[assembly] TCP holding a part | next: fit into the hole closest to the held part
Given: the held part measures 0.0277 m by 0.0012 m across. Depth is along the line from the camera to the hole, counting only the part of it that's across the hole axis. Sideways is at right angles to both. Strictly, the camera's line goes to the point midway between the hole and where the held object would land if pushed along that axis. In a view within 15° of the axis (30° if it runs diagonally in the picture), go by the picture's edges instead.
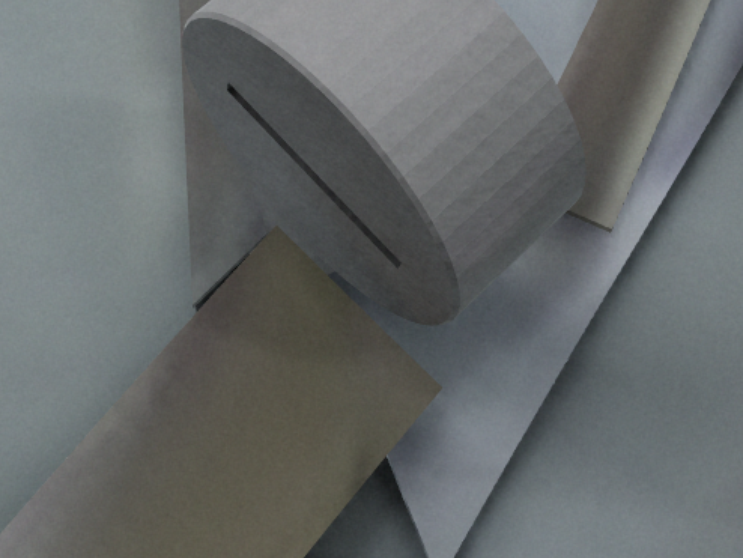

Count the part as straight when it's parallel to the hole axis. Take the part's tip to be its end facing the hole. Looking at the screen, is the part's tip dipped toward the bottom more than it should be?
No
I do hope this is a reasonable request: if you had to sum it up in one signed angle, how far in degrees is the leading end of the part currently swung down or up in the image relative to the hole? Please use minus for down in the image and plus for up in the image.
+7°
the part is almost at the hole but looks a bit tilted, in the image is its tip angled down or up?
its tip is angled up.
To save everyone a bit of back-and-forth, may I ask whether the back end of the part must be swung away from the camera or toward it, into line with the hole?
Away
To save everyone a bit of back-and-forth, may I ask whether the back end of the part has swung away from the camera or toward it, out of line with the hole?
Toward
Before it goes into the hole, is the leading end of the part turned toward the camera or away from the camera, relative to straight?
away
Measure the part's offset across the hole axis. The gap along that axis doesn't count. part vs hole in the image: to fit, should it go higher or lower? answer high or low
high
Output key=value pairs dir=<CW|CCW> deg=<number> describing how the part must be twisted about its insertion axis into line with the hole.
dir=CCW deg=9
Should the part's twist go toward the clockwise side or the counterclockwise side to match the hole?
counterclockwise
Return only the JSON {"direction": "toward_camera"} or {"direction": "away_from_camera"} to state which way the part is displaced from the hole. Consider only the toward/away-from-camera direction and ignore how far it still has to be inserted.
{"direction": "away_from_camera"}
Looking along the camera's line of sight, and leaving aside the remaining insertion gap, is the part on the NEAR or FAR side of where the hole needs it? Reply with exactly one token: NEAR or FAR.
FAR
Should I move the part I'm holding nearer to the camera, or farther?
I should move it nearer.
